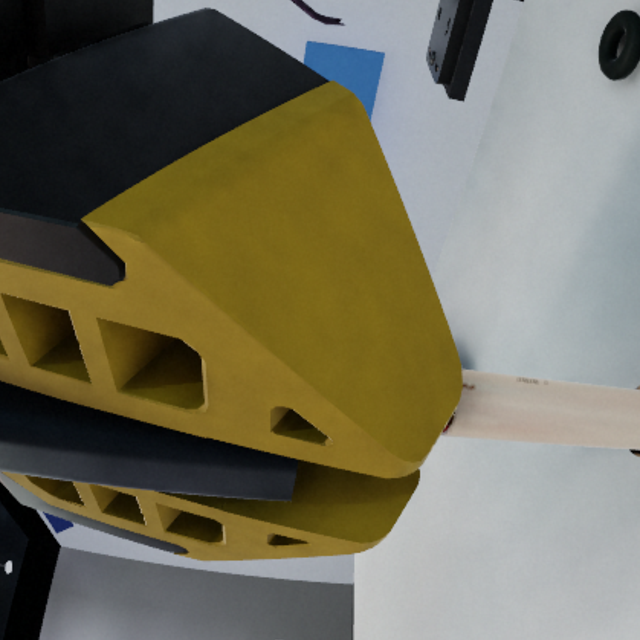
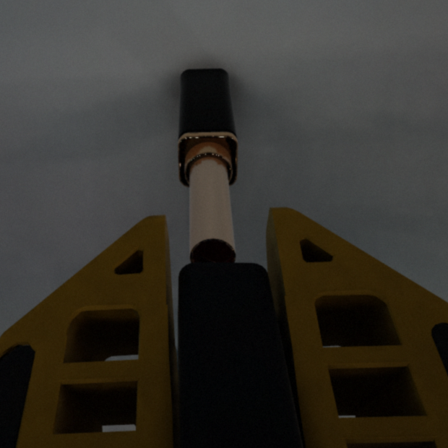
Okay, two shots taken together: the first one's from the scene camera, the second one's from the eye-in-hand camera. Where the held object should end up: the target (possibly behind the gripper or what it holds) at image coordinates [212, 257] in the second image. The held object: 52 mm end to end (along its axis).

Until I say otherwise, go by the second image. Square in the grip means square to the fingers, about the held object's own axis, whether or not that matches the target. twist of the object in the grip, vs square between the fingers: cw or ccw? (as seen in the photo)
cw
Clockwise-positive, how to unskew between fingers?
-4°
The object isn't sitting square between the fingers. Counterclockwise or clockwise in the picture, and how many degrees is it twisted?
Clockwise, 4°
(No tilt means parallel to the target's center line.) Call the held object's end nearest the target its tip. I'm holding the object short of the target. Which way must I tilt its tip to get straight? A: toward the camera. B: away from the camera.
A
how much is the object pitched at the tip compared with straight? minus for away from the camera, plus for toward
-2°
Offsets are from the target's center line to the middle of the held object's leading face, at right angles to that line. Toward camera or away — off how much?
6 mm toward the camera.
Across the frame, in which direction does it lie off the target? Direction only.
right
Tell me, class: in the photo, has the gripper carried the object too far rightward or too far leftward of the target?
It has carried it too far rightward.
